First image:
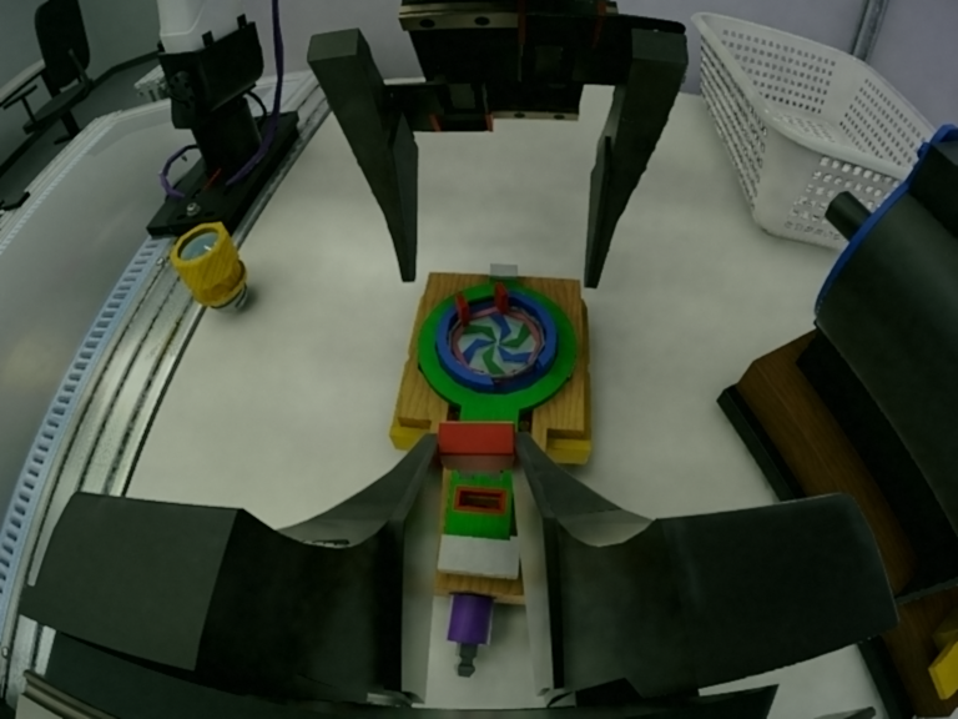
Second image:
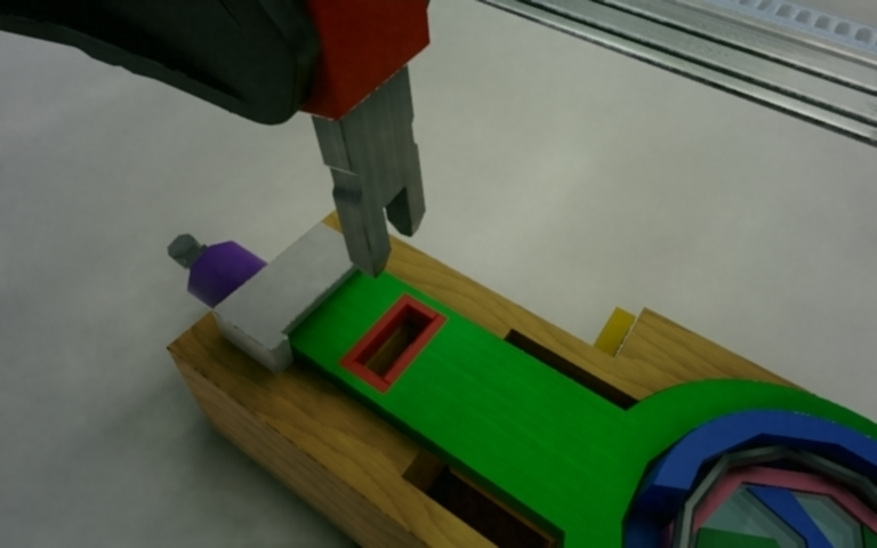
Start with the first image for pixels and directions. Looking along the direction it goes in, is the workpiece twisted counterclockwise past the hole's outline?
Yes.
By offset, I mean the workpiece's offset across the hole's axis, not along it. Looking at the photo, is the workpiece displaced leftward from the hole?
No
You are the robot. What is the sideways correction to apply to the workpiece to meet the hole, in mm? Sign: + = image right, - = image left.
-1.6 mm
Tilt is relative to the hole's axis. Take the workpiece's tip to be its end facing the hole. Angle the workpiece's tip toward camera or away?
toward
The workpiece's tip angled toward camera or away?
away
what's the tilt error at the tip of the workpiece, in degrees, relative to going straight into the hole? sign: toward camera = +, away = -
-9°
